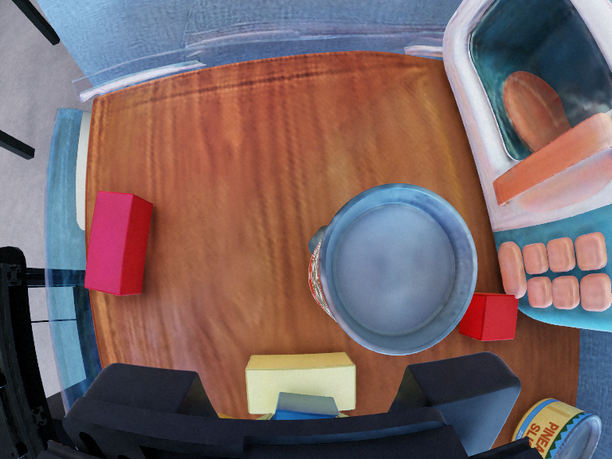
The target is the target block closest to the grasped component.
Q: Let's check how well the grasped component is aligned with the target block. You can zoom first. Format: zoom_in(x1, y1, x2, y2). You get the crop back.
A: zoom_in(180, 259, 380, 459)
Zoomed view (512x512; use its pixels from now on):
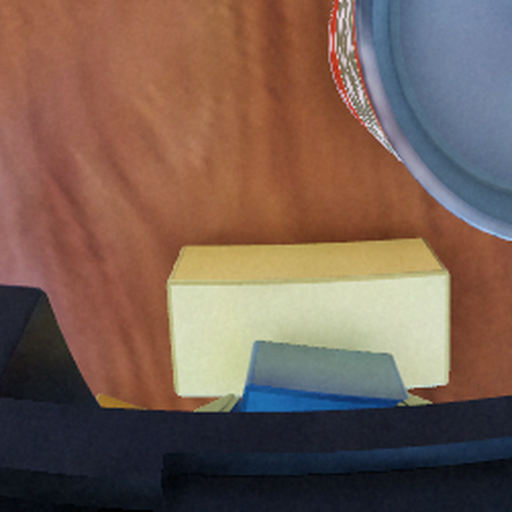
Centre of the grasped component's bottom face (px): (315, 409)
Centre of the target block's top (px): (310, 339)
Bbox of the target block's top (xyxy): [165, 269, 450, 397]
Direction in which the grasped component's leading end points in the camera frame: [-0.03, 0.21, 0.98]
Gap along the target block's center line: 8.6 mm
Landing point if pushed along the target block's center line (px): (313, 392)
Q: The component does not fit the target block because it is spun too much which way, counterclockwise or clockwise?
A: clockwise
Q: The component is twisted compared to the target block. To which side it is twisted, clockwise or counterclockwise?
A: Clockwise
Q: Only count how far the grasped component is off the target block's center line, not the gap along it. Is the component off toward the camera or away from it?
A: away
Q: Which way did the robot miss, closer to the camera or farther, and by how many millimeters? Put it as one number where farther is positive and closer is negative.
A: +13.4 mm
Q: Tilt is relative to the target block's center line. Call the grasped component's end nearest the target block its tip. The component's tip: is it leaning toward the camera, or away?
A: away
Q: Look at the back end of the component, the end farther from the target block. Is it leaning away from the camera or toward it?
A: Toward it
